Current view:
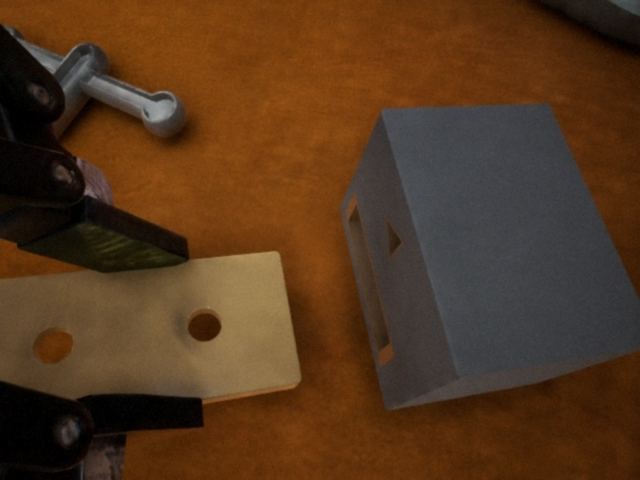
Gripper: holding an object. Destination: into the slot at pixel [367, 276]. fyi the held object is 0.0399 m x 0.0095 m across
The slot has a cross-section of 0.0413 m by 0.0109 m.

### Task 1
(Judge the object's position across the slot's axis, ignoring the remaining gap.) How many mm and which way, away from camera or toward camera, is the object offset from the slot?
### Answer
13.7 mm away from the camera.
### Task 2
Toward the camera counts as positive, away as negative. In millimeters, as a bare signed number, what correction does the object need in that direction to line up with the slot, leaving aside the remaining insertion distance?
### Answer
13.7
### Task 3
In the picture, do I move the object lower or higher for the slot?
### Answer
Move it higher in the picture.
